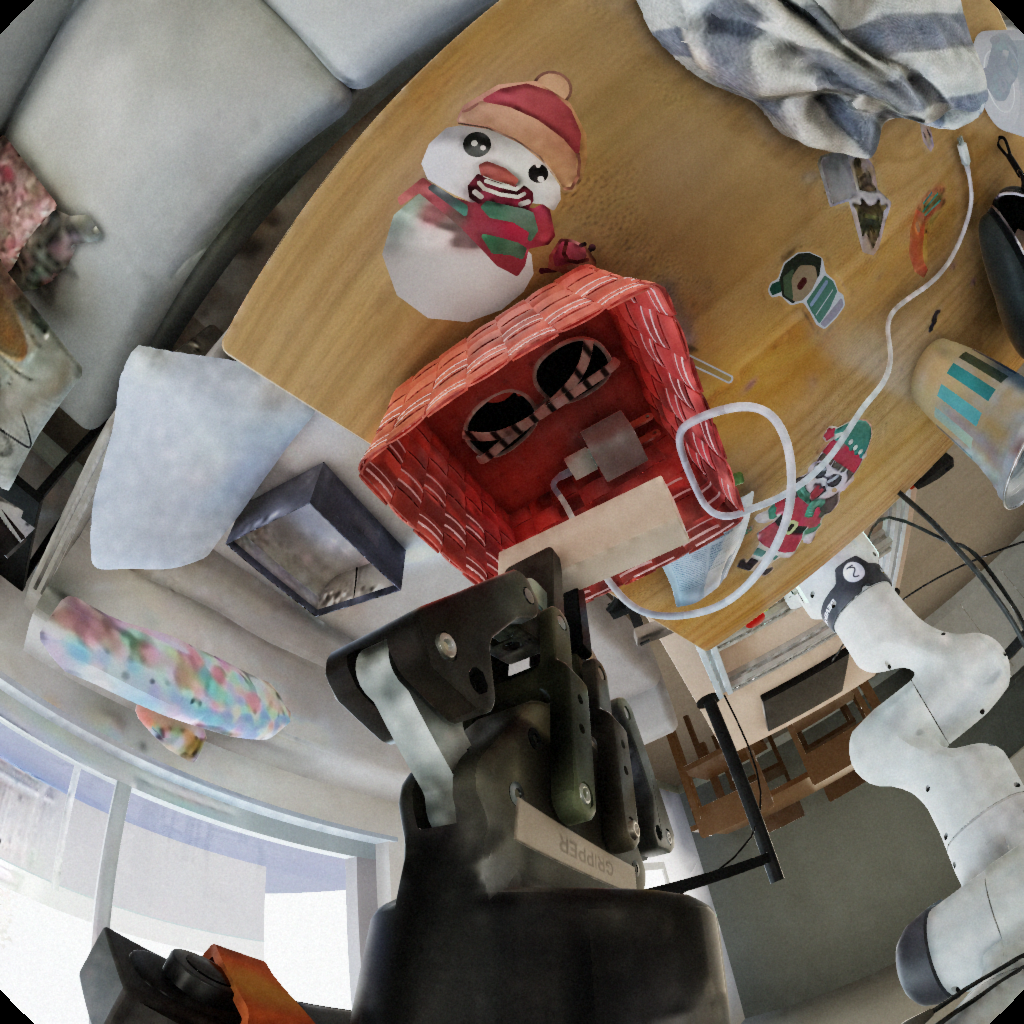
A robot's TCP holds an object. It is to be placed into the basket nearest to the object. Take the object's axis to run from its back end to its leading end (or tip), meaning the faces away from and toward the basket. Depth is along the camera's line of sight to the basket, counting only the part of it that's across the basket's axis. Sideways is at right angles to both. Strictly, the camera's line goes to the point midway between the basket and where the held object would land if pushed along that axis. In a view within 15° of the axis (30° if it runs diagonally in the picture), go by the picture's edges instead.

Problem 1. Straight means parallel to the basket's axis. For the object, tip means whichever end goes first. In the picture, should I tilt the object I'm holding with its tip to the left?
Yes
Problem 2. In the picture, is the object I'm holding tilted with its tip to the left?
No
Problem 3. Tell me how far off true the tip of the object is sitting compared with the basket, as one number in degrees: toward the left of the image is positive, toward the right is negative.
-8°
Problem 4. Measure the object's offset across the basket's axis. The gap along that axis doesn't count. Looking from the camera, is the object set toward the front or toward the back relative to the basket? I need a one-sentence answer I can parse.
It is set toward the back.
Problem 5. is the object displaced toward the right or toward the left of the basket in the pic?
toward the left
